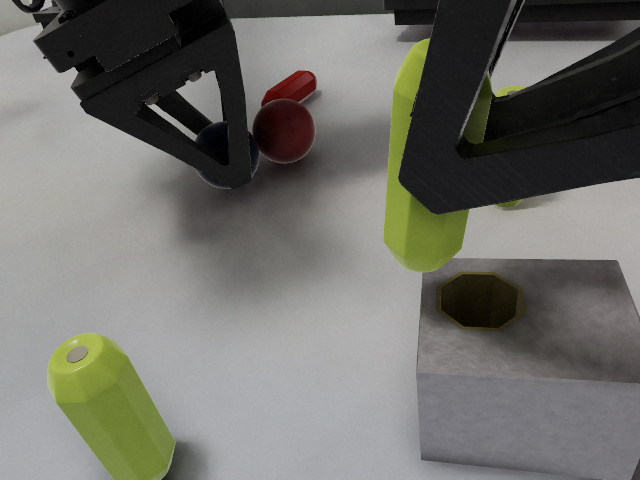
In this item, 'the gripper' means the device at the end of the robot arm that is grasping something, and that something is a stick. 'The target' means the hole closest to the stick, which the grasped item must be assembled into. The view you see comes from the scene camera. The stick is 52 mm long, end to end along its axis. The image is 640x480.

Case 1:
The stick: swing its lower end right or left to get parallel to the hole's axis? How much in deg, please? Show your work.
Lower end at [419, 255]
10 mm back along its center line: [423, 224]
If it were straight, that would be at [418, 223]
The difference has a component of 5.5 px right
At about 4.22 px/mm, that's 5.5 / 4.22 = 1.3 mm
Its upper end leans asin(1.3 / 10) = 7° that way, so its lower end points left
So: 7 degrees right
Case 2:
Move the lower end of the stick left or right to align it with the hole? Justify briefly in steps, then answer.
Lower end at [419, 255], hole at [479, 299]
Gap along the axis ≈ 15.5 mm
Pushed straight in, it lands at [421, 300]
Its miss has a component of 57.8 px left
Scale that way ≈ 3.85 px/mm
Offset = 57.8 / 3.85 = 15.0 mm
So: right
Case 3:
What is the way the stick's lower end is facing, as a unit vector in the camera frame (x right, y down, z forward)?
[0.03, 0.77, 0.64]
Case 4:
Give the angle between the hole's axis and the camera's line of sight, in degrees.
46
